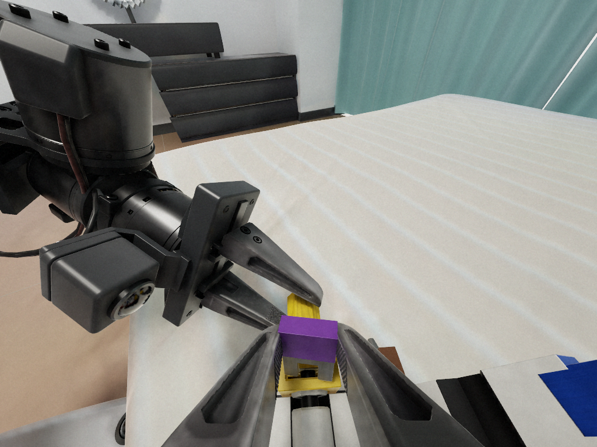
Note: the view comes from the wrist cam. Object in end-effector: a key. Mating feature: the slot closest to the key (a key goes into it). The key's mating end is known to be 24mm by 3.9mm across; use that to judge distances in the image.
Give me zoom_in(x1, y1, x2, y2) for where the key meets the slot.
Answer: zoom_in(260, 300, 370, 410)
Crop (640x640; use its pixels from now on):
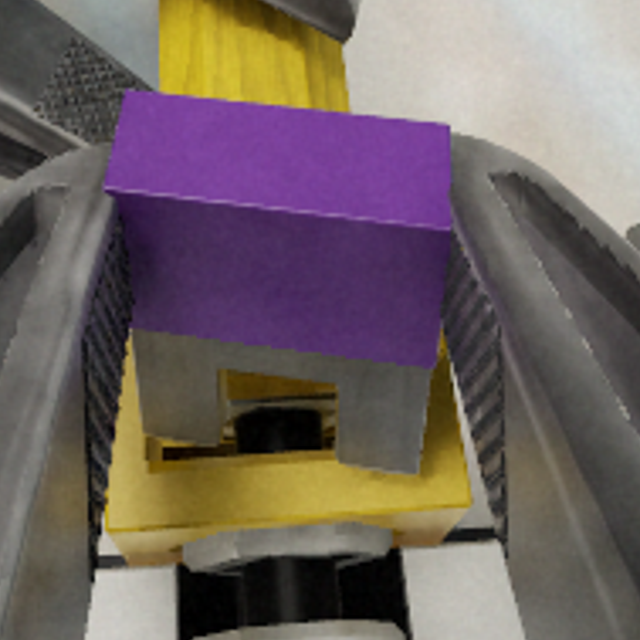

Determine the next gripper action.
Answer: Tilt the key's rear end 14° down in the image, pivoting on its leading end. Twist it 10° counterclockwise, as seen from its rear end. Move the key 2 mm up in the image. Then slide it straight in.

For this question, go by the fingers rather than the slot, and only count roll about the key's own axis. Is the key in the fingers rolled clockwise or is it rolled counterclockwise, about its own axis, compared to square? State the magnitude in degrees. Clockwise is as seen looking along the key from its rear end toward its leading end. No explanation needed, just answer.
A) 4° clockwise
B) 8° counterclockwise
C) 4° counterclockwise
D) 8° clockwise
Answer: D
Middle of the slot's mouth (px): (282, 417)
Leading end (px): (279, 445)
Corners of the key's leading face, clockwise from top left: (158, 410), (407, 446), (407, 482), (152, 445)
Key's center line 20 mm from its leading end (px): (279, 325)
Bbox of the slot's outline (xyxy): [146, 365, 424, 471]

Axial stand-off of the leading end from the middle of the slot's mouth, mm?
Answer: Hard to tell from nearly end-on: roughly 0 to 12 mm. A side view would settle it.
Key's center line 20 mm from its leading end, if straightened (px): (283, 397)
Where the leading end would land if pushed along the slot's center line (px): (279, 447)
